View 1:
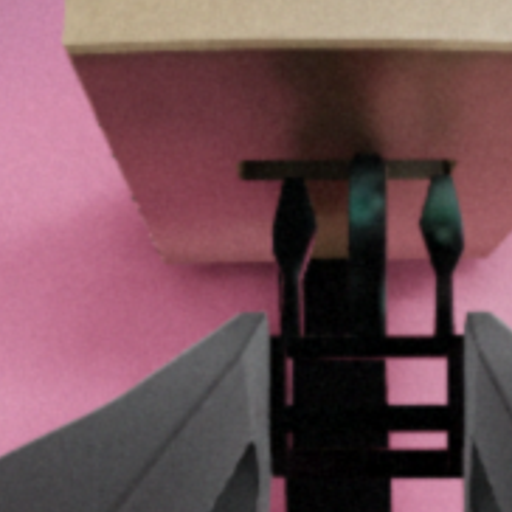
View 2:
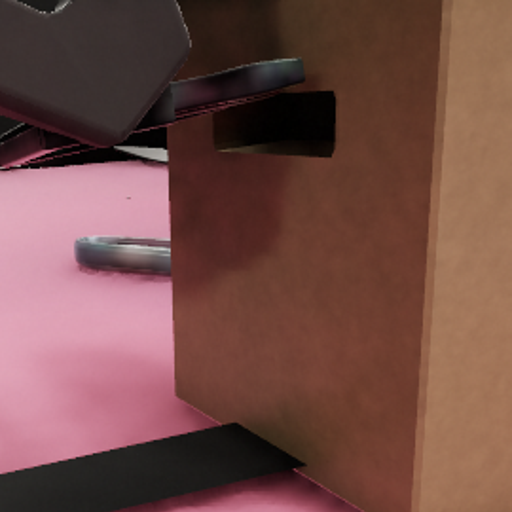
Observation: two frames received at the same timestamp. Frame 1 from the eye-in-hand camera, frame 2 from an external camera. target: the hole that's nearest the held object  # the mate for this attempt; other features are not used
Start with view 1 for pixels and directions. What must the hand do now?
Tilt the held object's rear end 2° right and 3° toward the camera, pivoting on its leading end. Twist it 9° clockwise, as seen from its rear end. Shift the held object 2.5 mm left and 5.2 mm away from the camera. Then guide it straight in.
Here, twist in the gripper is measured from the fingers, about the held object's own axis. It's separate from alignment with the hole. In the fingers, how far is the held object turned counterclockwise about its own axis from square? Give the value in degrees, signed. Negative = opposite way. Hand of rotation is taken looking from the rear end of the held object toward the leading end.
2
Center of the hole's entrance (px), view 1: (346, 169)
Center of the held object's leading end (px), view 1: (368, 156)
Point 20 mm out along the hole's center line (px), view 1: (352, 338)
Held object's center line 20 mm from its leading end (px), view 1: (367, 334)
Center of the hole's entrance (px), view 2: (267, 124)
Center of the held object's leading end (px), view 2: (276, 82)
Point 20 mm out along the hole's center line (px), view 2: (129, 145)
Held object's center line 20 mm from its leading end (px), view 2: (132, 112)
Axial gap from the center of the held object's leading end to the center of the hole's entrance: 0.2 mm
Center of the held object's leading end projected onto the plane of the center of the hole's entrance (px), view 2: (277, 81)
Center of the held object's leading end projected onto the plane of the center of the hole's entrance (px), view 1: (368, 154)
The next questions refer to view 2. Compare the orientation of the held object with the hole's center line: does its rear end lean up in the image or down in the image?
Down
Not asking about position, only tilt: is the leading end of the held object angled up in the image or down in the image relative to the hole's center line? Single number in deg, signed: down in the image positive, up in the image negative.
-3
